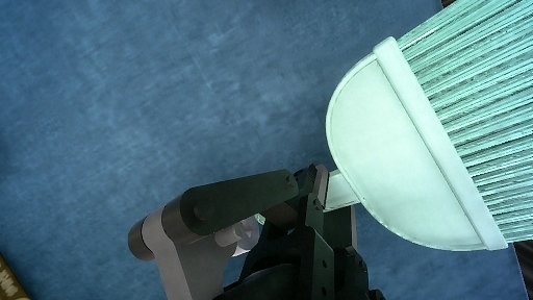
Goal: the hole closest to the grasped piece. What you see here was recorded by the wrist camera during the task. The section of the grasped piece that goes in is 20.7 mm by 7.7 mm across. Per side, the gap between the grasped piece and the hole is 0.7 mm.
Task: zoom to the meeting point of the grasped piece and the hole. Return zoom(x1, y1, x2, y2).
zoom(190, 180, 300, 290)
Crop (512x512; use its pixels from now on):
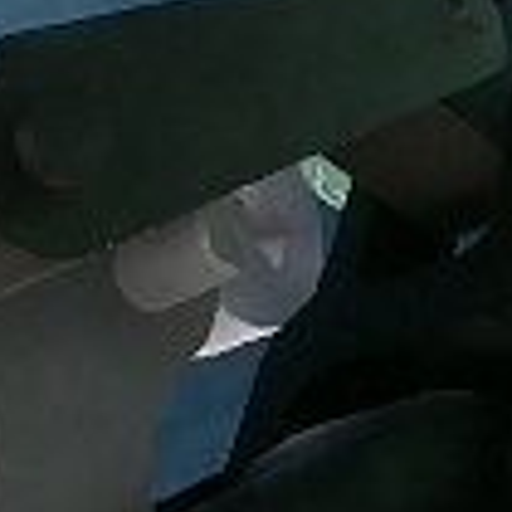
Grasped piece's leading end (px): (317, 171)
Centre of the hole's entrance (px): (248, 201)
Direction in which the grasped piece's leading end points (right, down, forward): [-0.73, 0.40, 0.55]
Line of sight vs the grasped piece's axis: 48°
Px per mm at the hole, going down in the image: 6.1
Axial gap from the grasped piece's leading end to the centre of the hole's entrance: 14.9 mm
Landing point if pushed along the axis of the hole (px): (246, 201)
